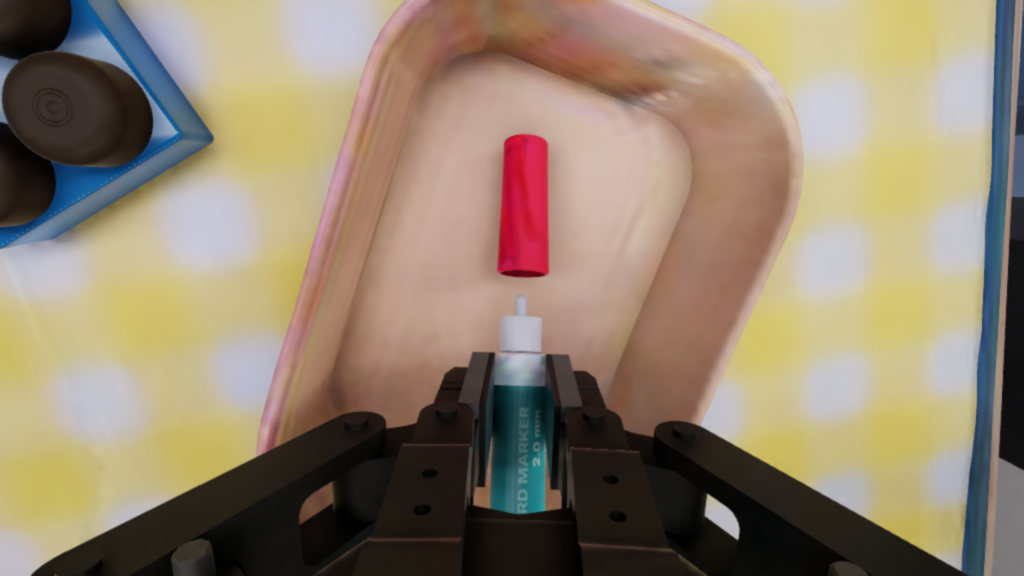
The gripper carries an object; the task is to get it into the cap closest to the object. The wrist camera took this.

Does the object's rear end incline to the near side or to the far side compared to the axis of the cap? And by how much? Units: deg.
near side, 1 degree

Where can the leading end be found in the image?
(521, 294)

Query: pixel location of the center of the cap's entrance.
(522, 273)

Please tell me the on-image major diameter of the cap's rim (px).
44 px

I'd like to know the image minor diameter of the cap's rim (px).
7 px

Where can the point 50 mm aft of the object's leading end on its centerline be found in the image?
(518, 464)

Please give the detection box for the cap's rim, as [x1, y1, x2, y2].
[500, 270, 545, 276]

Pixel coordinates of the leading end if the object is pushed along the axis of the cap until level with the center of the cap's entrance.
(522, 272)

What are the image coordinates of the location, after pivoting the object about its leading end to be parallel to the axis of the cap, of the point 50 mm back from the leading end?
(517, 463)

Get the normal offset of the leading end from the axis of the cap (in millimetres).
2 mm
